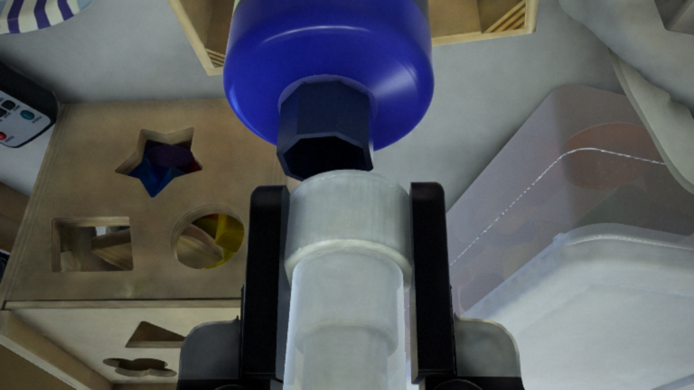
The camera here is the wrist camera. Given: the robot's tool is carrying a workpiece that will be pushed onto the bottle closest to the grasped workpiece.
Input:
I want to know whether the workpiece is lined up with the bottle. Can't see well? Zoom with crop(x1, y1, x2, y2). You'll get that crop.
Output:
crop(110, 30, 470, 390)
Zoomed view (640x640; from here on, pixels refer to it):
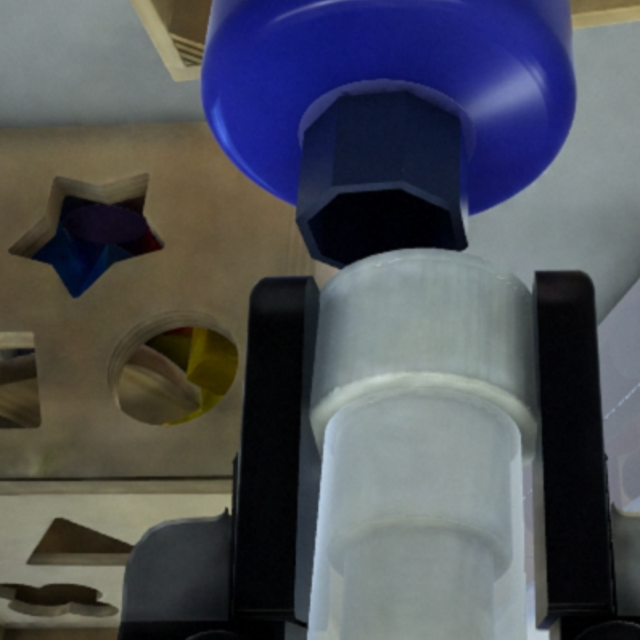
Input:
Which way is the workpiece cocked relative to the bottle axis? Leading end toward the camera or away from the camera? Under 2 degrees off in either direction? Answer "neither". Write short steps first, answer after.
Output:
Leading end at [426, 320]
30 mm back along its center line: [419, 545]
If it were straight, that would be at [421, 557]
The difference has a component of 10.1 px toward the camera
At about 3.13 px/mm, that's 10.1 / 3.13 = 3.2 mm
Its tail end leans asin(3.2 / 30) = 6° that way, so its leading end points away from the camera
So: Away
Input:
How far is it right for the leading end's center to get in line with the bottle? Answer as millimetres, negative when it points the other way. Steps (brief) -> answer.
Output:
Leading end at [426, 320], bottle at [383, 233]
Gap along the axis ≈ 10.8 mm
Pushed straight on, it lands at [427, 248]
Its miss has a component of 44.4 px right
Scale that way ≈ 7.87 px/mm
Offset = 44.4 / 7.87 = 5.6 mm
So: -5.6
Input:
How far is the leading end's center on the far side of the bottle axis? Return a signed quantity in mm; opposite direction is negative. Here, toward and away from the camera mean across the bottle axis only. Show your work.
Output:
Leading end at [426, 320], bottle at [383, 233]
Gap along the axis ≈ 10.8 mm
Pushed straight on, it lands at [427, 248]
Its miss has a component of 13.1 px away from the camera
Scale that way ≈ 4.51 px/mm
Offset = 13.1 / 4.51 = 2.9 mm
So: 2.9
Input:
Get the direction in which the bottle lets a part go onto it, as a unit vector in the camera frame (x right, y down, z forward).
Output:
[0.02, -0.84, 0.53]
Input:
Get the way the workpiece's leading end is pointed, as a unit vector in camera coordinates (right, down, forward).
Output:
[0.02, -0.78, 0.62]
